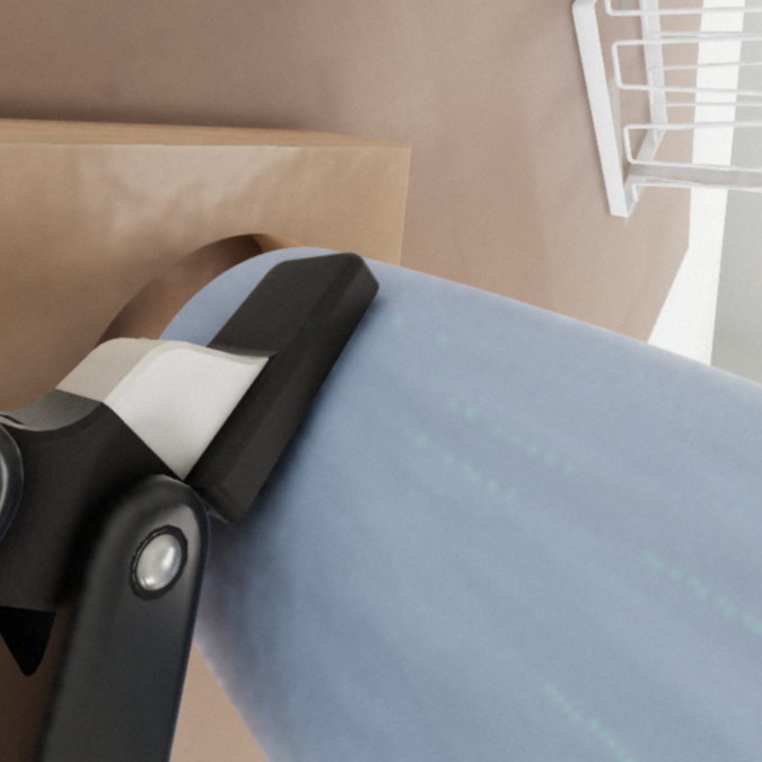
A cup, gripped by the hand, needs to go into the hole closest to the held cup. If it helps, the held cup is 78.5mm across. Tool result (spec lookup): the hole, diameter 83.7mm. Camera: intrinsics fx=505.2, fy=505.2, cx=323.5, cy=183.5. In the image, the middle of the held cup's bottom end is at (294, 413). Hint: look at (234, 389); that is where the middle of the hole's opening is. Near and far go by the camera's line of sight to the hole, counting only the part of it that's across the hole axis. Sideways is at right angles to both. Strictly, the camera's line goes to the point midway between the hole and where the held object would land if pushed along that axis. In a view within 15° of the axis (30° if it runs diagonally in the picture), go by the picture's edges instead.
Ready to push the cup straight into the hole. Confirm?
Not yet. Swing the cup's tail end 15.1 deg further from the camera, pivoting on its leading end. Move the cup 4 mm toward the bottom of the picture. Then push it straight in.
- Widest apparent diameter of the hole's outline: 358 px
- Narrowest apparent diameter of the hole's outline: 233 px
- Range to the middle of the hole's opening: 14.5 cm
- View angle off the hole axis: 45.4 deg
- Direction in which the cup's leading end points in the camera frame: [-0.55, 0.03, 0.83]
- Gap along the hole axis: 21 mm
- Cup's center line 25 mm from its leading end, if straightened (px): (375, 473)
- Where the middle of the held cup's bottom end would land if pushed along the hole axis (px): (243, 375)
